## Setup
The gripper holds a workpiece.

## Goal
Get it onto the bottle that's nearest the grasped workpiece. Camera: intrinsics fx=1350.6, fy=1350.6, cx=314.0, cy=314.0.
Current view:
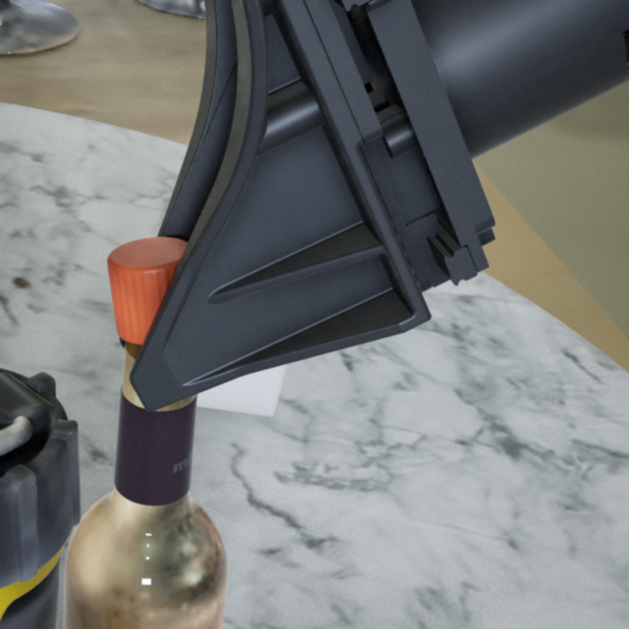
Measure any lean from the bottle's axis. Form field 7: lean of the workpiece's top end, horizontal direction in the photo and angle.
Left, 11.0°
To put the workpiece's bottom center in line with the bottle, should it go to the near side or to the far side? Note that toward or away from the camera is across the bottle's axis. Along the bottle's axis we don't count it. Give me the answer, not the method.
Near side
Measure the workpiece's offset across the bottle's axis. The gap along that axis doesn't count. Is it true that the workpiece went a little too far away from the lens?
Yes
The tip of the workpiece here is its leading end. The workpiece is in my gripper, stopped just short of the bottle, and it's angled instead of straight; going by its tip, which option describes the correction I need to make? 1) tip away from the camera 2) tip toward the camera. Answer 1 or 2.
1
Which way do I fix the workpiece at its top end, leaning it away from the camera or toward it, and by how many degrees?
Toward the camera, 6.1°
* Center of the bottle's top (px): (162, 345)
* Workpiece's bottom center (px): (160, 325)
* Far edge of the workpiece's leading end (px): (162, 308)
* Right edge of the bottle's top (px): (200, 348)
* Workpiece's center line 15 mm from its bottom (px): (153, 275)
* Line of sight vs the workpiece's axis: 65.4°
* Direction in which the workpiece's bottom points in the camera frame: [0.08, 0.90, 0.42]
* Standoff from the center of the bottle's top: 5.0 mm
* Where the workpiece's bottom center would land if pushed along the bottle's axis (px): (159, 341)
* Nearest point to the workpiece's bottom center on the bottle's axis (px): (163, 330)
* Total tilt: 12.6°
